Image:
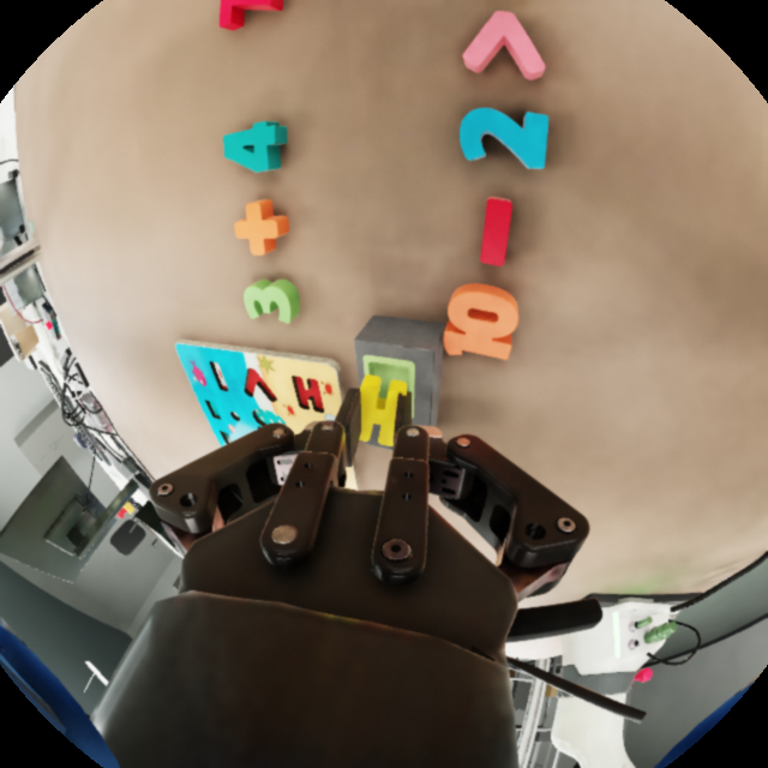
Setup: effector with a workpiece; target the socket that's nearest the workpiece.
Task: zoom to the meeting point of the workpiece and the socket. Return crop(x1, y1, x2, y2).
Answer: crop(330, 330, 450, 450)
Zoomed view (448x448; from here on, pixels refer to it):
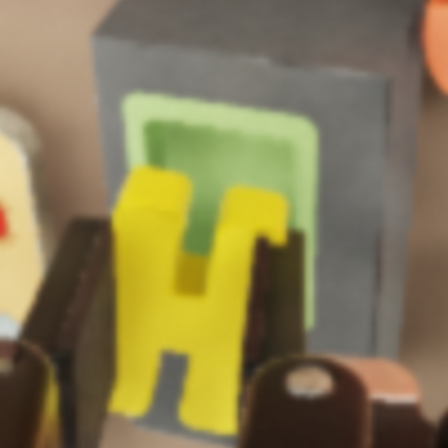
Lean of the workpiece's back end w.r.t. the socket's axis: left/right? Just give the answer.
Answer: Right
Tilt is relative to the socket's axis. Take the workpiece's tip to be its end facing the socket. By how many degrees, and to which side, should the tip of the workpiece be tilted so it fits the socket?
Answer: 6° to the right
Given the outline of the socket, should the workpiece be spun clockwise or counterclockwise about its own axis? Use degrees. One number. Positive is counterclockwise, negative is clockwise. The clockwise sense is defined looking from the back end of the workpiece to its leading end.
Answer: 9
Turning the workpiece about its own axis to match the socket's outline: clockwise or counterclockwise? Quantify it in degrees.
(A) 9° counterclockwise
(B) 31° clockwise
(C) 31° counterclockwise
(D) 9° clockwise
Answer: A
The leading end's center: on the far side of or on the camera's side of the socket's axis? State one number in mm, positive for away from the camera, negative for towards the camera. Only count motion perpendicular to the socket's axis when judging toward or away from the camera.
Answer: -1
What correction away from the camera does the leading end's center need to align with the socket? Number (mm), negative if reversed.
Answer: 1
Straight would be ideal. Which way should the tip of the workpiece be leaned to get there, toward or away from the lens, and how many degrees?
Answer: Toward the lens, 18°
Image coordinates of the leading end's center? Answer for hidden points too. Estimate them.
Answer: [190, 281]
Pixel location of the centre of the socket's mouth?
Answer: [221, 218]
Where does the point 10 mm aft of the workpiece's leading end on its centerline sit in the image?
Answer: [183, 315]
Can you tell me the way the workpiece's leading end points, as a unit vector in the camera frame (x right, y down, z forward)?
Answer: [0.09, -0.40, 0.91]
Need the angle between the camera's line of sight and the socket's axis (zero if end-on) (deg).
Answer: 42°
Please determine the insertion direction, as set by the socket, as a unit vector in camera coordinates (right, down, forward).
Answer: [0.31, -0.59, 0.75]
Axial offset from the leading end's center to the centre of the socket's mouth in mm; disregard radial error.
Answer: 15 mm
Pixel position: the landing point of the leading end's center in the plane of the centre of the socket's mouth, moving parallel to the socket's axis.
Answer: [222, 216]
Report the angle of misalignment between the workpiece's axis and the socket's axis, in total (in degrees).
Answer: 19°
